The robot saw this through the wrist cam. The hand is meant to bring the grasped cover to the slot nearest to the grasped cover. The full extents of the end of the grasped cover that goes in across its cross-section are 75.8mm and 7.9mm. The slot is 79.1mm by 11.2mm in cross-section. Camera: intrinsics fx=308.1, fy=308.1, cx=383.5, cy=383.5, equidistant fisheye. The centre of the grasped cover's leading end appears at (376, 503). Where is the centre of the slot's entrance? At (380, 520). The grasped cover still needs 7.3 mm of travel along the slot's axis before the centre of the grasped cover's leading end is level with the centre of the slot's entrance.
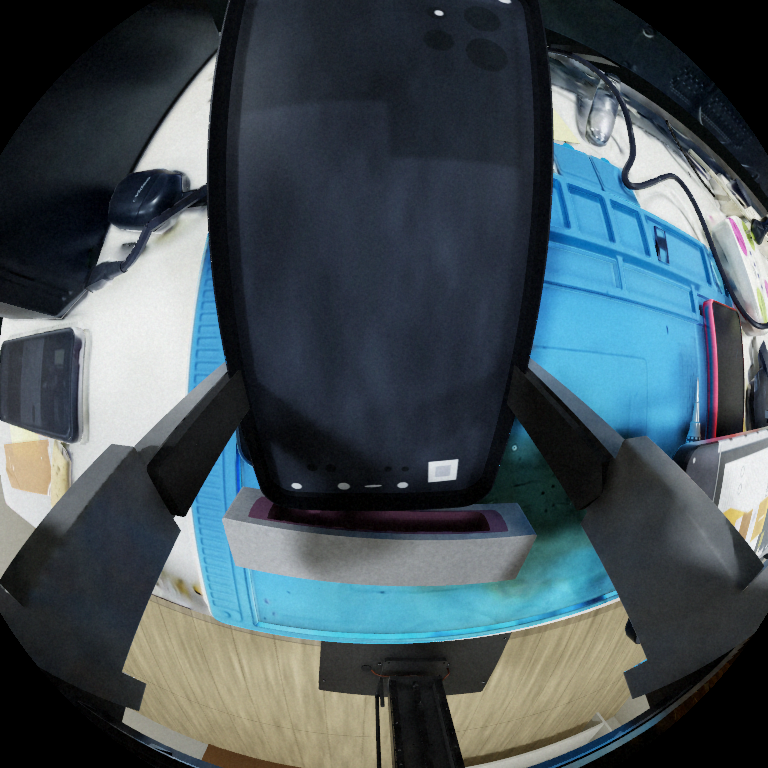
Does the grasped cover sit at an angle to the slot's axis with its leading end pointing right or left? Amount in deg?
right, 3°
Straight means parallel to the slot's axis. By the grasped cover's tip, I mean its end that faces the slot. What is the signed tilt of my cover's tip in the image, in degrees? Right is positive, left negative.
3°
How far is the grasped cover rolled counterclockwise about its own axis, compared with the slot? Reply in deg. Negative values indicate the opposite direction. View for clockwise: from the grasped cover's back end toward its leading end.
2
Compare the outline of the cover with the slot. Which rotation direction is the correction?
Clockwise
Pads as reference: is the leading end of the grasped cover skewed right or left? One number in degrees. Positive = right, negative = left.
-1
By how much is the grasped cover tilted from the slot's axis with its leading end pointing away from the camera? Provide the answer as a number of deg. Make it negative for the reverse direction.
12
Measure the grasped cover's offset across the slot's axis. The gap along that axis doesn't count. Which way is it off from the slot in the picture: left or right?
Left
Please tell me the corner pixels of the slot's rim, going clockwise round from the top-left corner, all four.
(274, 499), (483, 511), (491, 530), (265, 518)
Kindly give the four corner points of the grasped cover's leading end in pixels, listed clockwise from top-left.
(283, 493), (468, 491), (473, 507), (278, 509)
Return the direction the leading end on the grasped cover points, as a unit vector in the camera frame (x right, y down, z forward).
[-0.02, 0.88, 0.47]
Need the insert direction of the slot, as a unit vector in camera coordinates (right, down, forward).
[-0.08, 0.96, 0.28]
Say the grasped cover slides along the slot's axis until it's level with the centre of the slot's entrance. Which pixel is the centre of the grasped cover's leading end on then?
(375, 519)
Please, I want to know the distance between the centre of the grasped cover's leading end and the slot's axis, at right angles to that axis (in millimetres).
1.9 mm
